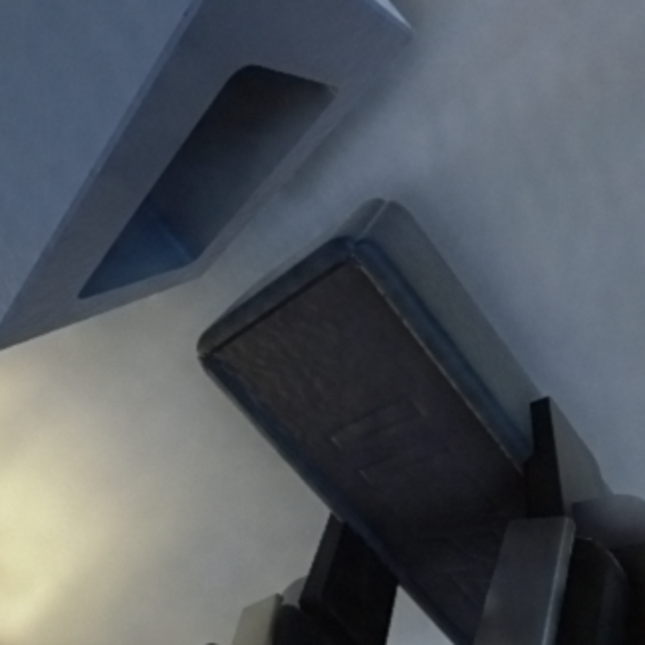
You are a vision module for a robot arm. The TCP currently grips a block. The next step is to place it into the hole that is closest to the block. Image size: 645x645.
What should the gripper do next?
Tilt the block's rear end 13 degrees to the near side, pivoting on its leading end. Shift the block 3 mm left and 19 mm to the near side. Then slide it straight in.
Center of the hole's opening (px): [209, 193]
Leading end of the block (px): [284, 265]
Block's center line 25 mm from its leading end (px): [355, 352]
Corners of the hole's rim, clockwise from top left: [240, 60], [343, 88], [193, 263], [70, 303]
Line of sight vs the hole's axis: 69 degrees
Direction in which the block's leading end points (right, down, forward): [-0.61, -0.76, -0.21]
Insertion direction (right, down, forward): [-0.63, -0.77, 0.02]
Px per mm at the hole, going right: 5.7
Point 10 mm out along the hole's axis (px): [245, 238]
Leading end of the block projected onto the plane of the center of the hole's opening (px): [241, 212]
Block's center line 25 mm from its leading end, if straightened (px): [358, 355]
